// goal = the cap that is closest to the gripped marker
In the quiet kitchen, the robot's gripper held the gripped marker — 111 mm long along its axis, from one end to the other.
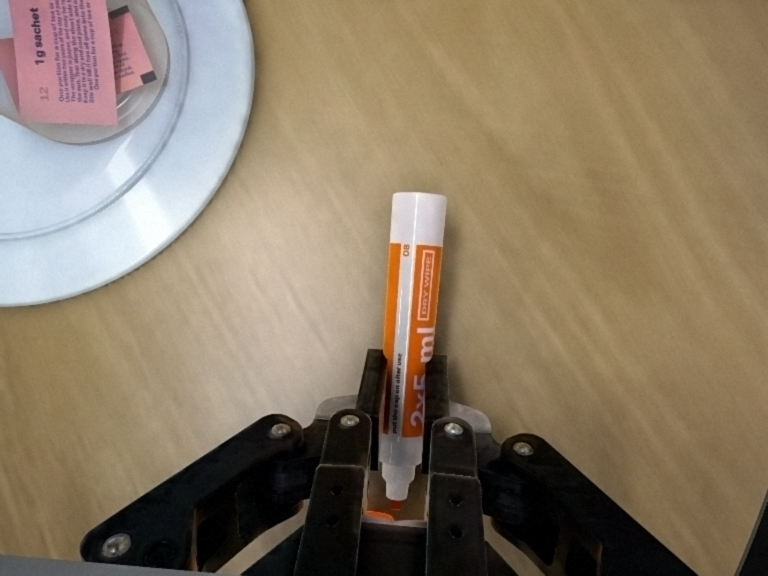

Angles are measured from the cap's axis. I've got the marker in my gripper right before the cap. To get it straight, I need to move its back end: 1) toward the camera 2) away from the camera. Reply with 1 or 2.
2
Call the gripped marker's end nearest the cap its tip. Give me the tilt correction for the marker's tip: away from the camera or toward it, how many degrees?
Toward the camera, 12°
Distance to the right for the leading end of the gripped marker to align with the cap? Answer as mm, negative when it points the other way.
-7.9
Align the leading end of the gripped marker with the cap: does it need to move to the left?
yes
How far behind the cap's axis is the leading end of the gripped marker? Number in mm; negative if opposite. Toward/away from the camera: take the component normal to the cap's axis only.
2.1
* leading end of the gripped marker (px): [395, 511]
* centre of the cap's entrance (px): [372, 516]
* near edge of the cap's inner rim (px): [371, 520]
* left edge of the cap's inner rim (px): [353, 514]
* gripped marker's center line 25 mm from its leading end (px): [400, 441]
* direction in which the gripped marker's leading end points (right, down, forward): [-0.08, 1.00, 0.05]
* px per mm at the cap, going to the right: 2.9
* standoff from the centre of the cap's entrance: 1.7 mm
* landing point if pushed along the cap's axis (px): [394, 516]
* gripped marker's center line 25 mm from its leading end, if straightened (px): [400, 438]
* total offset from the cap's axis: 8.2 mm
